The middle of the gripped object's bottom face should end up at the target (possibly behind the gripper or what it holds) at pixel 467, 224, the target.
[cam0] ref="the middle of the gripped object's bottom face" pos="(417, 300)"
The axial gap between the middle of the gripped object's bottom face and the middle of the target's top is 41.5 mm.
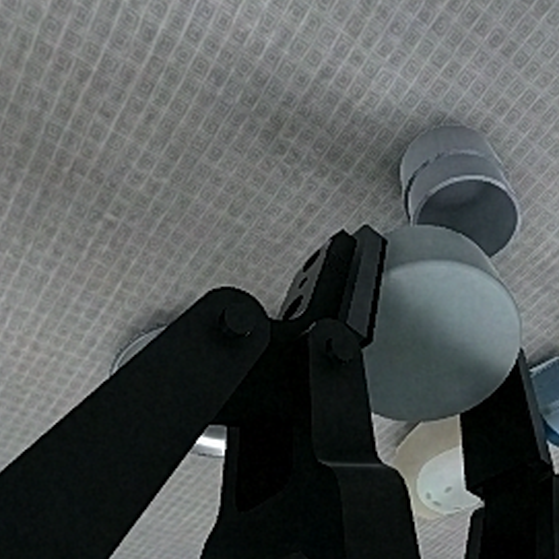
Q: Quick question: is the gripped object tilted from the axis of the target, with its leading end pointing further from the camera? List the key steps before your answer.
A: Leading end at (417, 300)
20 mm back along its center line: (428, 343)
If it were straight, that would be at (423, 353)
The difference has a component of 7.8 px nearer to the camera
At about 2.59 px/mm, that's 7.8 / 2.59 = 3.0 mm
Its back end leans asin(3.0 / 20) = 9° that way, so its leading end points further from the camera
Final answer: yes

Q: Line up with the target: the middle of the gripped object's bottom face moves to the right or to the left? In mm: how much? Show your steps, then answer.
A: Leading end at (417, 300), target at (467, 224)
Gap along the axis ≈ 41.5 mm
Pushed straight on, it lands at (408, 226)
Its miss has a component of 57.5 px to the left
Scale that way ≈ 2.48 px/mm
Offset = 57.5 / 2.48 = 23.2 mm
Final answer: right, 23.2 mm

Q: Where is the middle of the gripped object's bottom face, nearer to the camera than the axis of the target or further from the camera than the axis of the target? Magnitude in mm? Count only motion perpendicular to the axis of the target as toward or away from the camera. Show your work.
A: Leading end at (417, 300), target at (467, 224)
Gap along the axis ≈ 41.5 mm
Pushed straight on, it lands at (408, 226)
Its miss has a component of 11.2 px nearer to the camera
Scale that way ≈ 2.05 px/mm
Offset = 11.2 / 2.05 = 5.5 mm
Final answer: nearer, 5.5 mm
